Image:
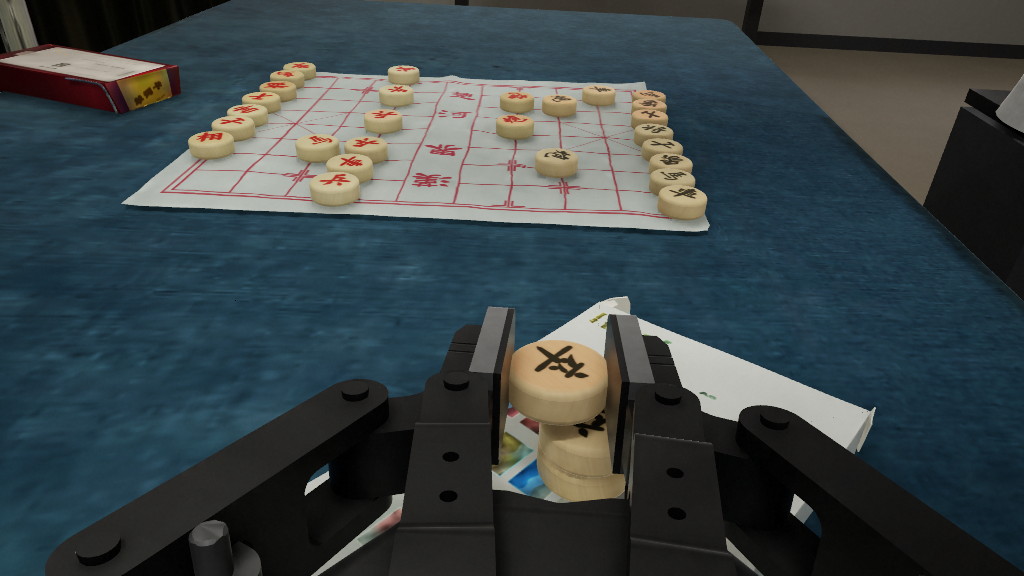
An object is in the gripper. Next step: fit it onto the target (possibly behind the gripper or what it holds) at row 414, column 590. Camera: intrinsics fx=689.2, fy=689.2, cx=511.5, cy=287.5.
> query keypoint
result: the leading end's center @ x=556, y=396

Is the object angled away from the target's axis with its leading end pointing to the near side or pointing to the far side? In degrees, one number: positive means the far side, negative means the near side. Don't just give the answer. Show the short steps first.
If it were straight, the object would be seen about 50° from end-on
It's seen about 55° from end-on
Its back end leans 55 - 50 = 5° to the far side, so its leading end points to the near side
=> -5

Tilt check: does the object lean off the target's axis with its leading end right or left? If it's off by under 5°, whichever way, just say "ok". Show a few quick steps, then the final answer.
Leading end at x=556, y=396
10 mm back along its center line: x=559, y=363
If it were straight, that would be at x=559, y=365
The difference has a component of 0.9 px left
At about 4.13 px/mm, that's 0.9 / 4.13 = 0.2 mm
Its back end leans asin(0.2 / 10) = 1° that way, so its leading end points right
=> ok

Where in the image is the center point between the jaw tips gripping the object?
x=559, y=357

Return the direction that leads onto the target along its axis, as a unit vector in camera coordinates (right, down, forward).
[-0.04, 0.85, 0.52]

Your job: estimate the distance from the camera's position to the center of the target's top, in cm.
17.8 cm

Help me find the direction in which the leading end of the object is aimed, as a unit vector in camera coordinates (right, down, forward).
[-0.03, 0.89, 0.45]

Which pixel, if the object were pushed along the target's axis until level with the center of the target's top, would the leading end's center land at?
x=555, y=411
